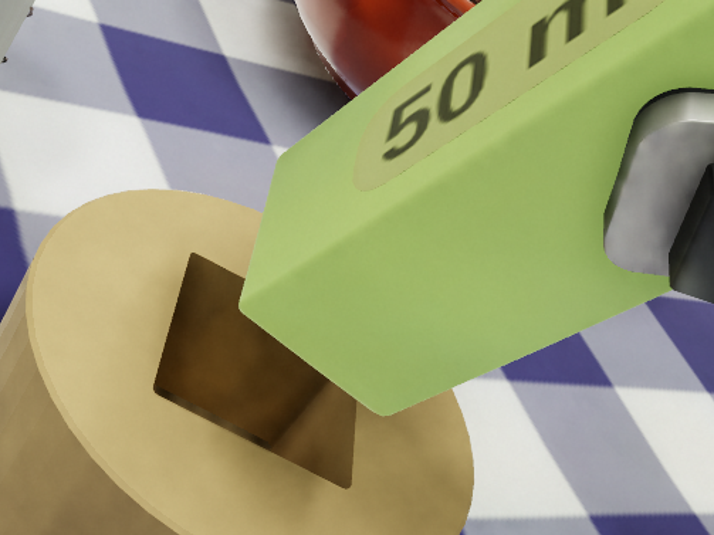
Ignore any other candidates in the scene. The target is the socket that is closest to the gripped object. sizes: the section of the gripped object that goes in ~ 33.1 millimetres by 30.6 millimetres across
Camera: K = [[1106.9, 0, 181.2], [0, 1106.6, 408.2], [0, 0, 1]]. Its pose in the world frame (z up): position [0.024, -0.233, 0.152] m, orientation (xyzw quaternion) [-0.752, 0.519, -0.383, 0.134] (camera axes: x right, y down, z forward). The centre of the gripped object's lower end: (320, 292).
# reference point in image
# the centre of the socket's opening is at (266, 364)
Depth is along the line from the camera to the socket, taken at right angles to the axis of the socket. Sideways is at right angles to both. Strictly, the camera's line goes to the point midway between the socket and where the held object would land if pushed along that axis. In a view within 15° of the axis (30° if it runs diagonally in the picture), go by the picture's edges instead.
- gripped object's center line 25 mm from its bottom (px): (447, 217)
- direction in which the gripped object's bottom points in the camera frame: [-0.61, 0.33, 0.72]
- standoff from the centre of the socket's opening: 17.8 mm
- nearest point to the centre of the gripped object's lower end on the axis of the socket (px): (323, 292)
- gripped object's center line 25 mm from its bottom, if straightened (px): (414, 171)
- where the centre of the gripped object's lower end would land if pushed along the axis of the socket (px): (263, 364)
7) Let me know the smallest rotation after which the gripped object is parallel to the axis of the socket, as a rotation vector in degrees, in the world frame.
[-15, 11, 0]
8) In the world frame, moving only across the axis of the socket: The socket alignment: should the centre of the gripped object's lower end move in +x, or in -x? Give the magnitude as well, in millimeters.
0.3 mm +x
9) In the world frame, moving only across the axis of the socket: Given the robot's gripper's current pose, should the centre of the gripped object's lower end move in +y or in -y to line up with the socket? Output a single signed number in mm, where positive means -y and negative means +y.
0.5
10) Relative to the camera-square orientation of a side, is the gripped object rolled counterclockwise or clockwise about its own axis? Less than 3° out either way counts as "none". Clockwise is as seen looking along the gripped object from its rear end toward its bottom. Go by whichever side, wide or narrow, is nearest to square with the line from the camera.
counterclockwise
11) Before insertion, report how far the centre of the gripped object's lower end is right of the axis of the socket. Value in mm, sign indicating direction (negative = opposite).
-0.3
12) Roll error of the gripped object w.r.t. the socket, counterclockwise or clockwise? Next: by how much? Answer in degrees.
3° counterclockwise
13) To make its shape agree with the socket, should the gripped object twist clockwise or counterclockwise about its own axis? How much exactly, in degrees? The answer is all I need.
3° clockwise
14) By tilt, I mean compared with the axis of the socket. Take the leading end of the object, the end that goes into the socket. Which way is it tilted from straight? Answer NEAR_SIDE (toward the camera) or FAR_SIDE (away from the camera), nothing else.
FAR_SIDE
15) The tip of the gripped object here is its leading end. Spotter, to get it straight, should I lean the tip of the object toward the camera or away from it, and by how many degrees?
Toward the camera, 6°
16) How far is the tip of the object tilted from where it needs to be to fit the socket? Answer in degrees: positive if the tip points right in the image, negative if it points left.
-18°
